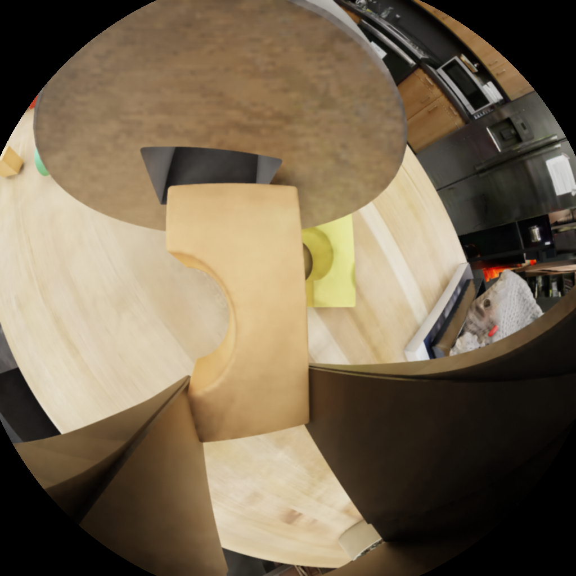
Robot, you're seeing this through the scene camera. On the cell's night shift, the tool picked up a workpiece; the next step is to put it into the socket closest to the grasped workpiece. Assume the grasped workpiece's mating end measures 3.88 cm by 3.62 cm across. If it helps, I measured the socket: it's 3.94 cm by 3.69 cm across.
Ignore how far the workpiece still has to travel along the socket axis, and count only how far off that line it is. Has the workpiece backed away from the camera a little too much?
Yes
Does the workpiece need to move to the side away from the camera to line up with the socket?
No
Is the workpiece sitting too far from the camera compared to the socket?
Yes
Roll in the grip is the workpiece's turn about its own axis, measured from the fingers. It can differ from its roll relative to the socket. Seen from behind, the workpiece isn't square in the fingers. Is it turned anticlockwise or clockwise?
anticlockwise
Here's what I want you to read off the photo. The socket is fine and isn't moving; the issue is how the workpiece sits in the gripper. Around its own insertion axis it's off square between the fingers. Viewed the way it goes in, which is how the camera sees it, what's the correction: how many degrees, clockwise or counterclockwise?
3 degrees clockwise
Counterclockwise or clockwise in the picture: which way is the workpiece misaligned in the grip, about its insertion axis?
counterclockwise
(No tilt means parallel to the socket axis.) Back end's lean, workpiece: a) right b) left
a
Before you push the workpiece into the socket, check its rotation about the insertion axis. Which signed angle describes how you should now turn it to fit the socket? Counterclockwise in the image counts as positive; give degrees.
-2°
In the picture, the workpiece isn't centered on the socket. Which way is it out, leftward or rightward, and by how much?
Rightward, 8.5 mm
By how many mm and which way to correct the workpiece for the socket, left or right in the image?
8.5 mm left
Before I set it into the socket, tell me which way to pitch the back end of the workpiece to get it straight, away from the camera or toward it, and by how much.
Toward the camera by 5°
